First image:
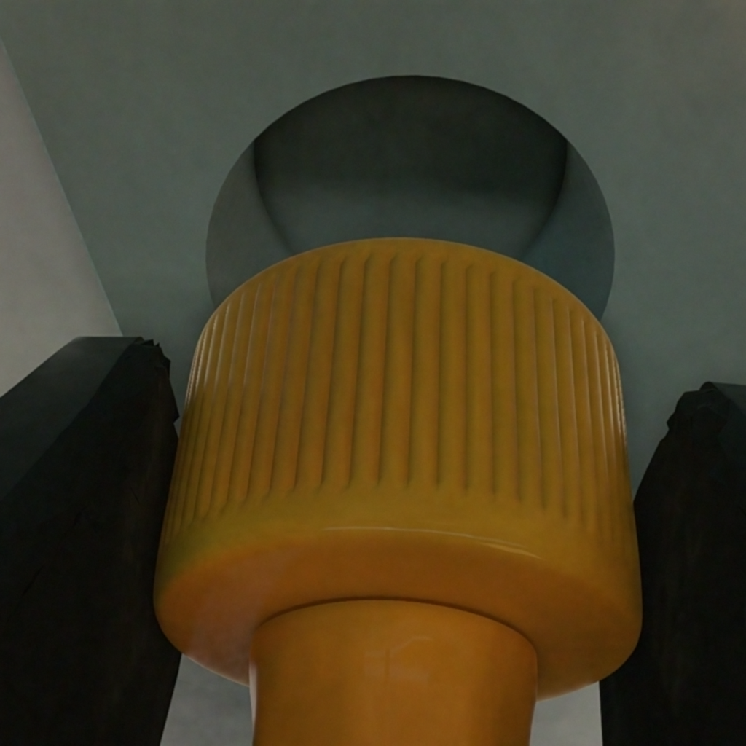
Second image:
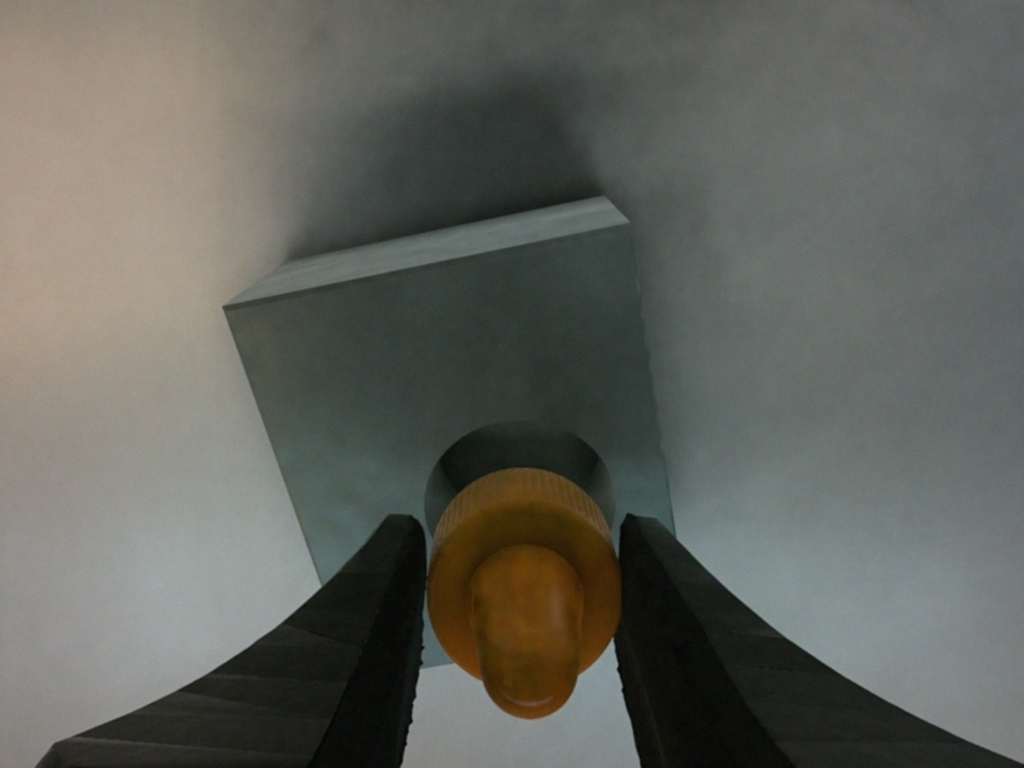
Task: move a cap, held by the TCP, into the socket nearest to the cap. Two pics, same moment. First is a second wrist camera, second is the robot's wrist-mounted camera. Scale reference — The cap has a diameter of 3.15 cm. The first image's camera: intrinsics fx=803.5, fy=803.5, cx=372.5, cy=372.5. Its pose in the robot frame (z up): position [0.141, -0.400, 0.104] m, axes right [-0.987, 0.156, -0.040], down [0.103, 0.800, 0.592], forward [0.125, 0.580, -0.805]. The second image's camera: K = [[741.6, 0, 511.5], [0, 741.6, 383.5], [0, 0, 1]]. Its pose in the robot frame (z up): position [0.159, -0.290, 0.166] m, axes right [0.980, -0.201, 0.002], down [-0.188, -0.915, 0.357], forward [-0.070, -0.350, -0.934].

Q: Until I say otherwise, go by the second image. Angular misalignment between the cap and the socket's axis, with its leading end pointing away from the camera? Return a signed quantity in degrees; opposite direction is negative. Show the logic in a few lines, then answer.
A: If it were straight, the cap would be seen about 34° from end-on
It's seen about 19° from end-on
Its rear end leans 34 - 19 = 15° towards the camera, so its leading end points away from the camera
Answer: 15

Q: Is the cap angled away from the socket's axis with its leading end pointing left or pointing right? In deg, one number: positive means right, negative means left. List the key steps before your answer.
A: Leading end at [522, 555]
30 mm back along its center line: [527, 628]
If it were straight, that would be at [525, 680]
The difference has a component of 2.7 px right
At about 7.37 px/mm, that's 2.7 / 7.37 = 0.4 mm
Its rear end leans asin(0.4 / 30) = 1° that way, so its leading end points left
Answer: -1

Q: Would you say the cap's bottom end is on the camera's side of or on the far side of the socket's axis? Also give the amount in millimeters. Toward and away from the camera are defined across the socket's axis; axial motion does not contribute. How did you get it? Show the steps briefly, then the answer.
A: The second image: leading end at [522, 555], socket at [520, 507]
The first image: leading end at [403, 388], socket at [407, 282]
Let g be the gap along the axis, d the offset away from the second image's camera, and s the offset to the right in the second image
s ≈ 0.2 mm
In the second image it looks 8.2 mm out along the axis: 0.51 g + 0.86 d = 8.2
In the first image it looks 8.1 mm out along the axis: 0.5 g - 0.87 d - 0.03 s = 8.1
Solving: g = 16.1 mm, d = 0.0 mm
Answer: 0.0 mm

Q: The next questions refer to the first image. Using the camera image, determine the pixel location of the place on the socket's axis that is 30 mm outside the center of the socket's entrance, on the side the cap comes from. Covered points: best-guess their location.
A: [405, 522]

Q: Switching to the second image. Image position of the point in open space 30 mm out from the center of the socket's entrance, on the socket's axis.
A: [522, 605]

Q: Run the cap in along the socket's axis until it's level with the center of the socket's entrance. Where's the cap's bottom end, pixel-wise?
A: [521, 507]

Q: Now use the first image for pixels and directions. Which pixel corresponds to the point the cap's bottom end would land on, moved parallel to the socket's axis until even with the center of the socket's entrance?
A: [405, 282]
